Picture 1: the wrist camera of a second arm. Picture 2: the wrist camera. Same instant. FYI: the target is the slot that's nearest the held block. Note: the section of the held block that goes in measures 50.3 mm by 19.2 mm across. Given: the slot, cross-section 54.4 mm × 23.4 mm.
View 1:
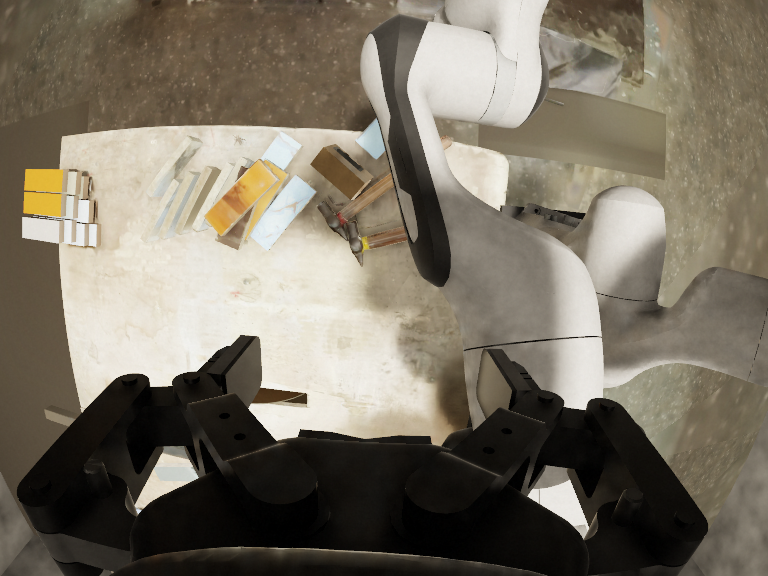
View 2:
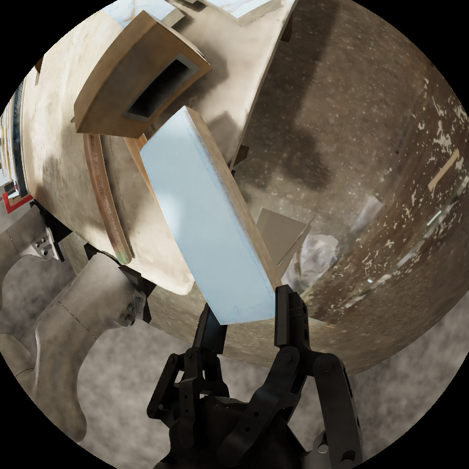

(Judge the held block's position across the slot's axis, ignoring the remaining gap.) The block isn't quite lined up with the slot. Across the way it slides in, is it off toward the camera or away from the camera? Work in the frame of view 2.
away
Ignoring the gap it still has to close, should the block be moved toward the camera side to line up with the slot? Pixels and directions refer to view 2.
Yes
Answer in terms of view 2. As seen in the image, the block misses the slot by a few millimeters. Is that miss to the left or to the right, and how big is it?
To the left, 8 mm
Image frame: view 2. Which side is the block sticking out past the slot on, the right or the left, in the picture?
left
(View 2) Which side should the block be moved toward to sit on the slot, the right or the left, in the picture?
right
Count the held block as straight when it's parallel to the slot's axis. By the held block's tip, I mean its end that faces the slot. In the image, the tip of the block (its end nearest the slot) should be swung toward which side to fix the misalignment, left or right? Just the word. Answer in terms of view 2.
left
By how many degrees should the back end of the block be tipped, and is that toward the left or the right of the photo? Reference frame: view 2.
2.9°, toward the right.
